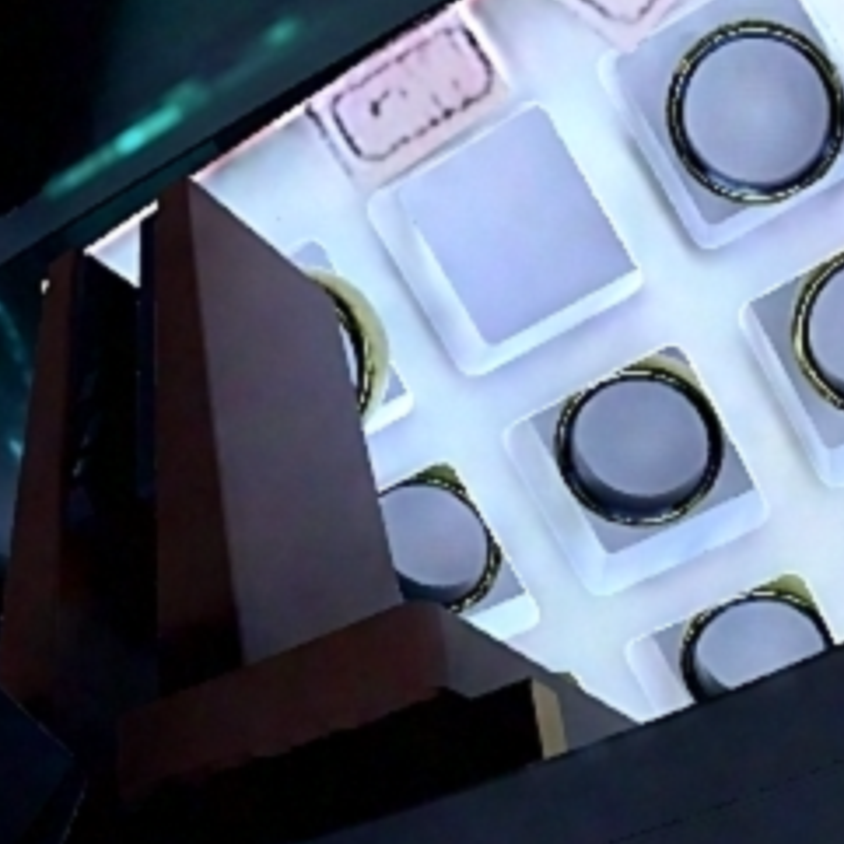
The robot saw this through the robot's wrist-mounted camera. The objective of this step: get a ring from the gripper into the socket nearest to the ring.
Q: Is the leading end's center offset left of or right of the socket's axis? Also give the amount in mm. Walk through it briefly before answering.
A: Leading end at [303, 356], socket at [286, 364]
Gap along the axis ≈ 14.3 mm
Pushed straight in, it lands at [340, 328]
Its miss has a component of 54.0 px right
Scale that way ≈ 6.86 px/mm
Offset = 54.0 / 6.86 = 7.9 mm
=> right, 7.9 mm
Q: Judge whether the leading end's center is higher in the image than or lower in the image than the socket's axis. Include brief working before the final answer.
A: Leading end at [303, 356], socket at [286, 364]
Gap along the axis ≈ 14.3 mm
Pushed straight in, it lands at [340, 328]
Its miss has a component of 42.1 px up in the image
Scale that way ≈ 6.98 px/mm
Offset = 42.1 / 6.98 = 6.0 mm
=> higher
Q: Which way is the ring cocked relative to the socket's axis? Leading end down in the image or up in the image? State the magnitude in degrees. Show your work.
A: Leading end at [303, 356]
10 mm back along its center line: [271, 371]
If it were straight, that would be at [274, 378]
The difference has a component of 6.3 px up in the image
At about 8.08 px/mm, that's 6.3 / 8.08 = 0.8 mm
Its rear end leans asin(0.8 / 10) = 5° that way, so its leading end points down in the image
=> down, 5°
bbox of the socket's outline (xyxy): [164, 233, 416, 486]
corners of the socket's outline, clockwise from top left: [164, 325], [313, 233], [416, 406], [261, 486]
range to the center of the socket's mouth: 17.2 cm
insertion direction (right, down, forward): [0.35, -0.23, 0.91]
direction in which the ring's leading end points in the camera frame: [0.38, -0.15, 0.91]
